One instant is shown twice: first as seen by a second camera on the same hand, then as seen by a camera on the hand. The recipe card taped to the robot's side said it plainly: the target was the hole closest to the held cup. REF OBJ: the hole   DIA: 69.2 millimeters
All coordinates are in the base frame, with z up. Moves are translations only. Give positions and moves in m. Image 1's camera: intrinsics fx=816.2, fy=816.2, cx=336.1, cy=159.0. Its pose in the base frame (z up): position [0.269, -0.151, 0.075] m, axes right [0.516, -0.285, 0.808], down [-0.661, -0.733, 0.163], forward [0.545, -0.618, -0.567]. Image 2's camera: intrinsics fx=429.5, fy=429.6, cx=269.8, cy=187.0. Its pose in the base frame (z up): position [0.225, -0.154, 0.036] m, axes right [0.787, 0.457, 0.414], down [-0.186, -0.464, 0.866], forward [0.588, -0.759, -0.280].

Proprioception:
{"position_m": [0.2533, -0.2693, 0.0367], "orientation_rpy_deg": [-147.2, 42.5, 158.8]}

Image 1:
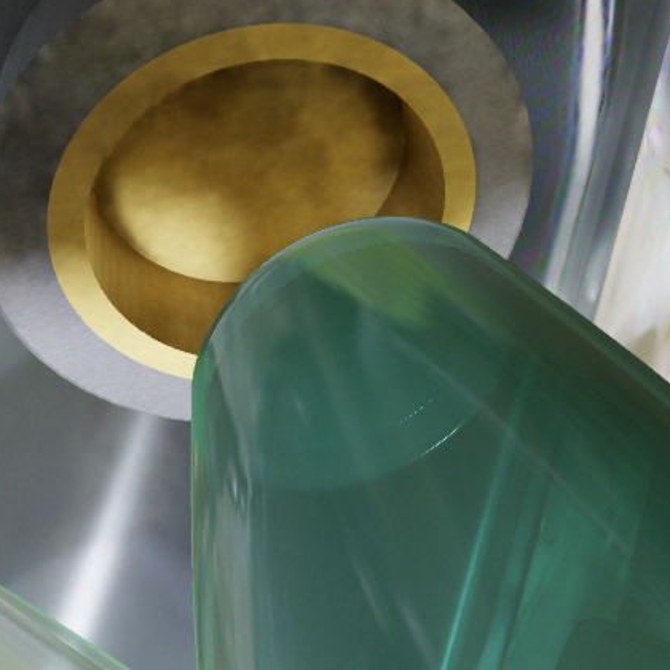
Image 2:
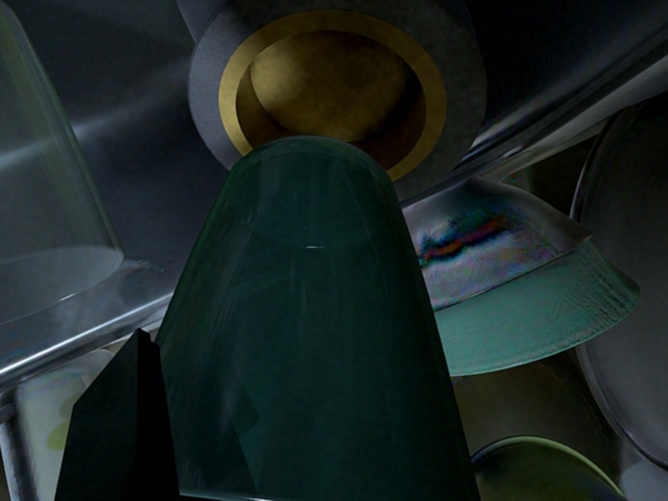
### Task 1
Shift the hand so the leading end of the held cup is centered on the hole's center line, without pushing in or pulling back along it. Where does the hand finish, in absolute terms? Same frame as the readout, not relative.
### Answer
[0.2501, -0.2528, 0.0321]
